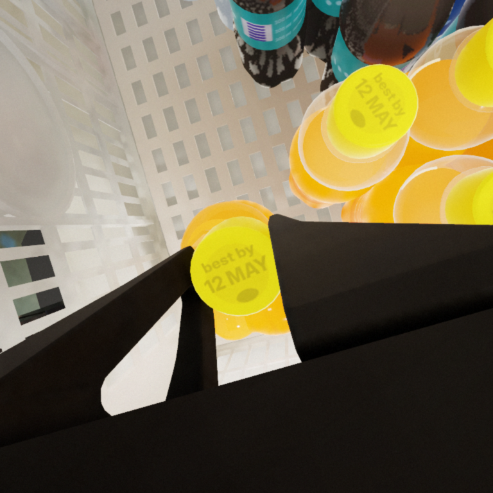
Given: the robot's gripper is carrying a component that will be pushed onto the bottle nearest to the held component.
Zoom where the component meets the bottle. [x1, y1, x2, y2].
[140, 150, 360, 370]
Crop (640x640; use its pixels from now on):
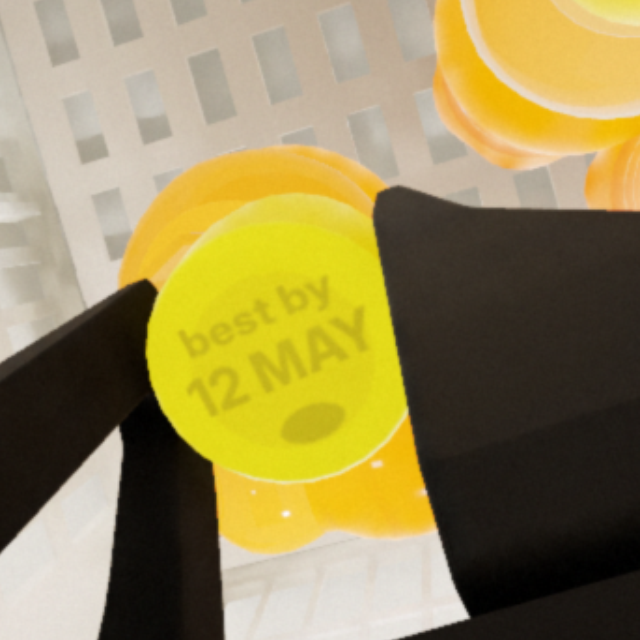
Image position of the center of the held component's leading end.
[298, 308]
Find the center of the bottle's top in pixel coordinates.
[212, 317]
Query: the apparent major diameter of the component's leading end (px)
233
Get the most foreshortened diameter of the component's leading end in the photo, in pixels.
222
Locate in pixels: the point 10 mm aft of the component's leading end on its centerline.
[289, 334]
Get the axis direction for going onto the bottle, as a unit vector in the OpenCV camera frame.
[0.12, -0.08, 0.99]
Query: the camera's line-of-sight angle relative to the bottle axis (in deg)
15
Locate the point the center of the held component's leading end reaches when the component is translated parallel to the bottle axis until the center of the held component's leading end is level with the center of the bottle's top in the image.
[307, 300]
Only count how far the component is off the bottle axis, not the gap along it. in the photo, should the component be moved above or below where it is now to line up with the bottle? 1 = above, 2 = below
2
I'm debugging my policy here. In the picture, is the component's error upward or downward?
Upward
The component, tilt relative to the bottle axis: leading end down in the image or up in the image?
Up
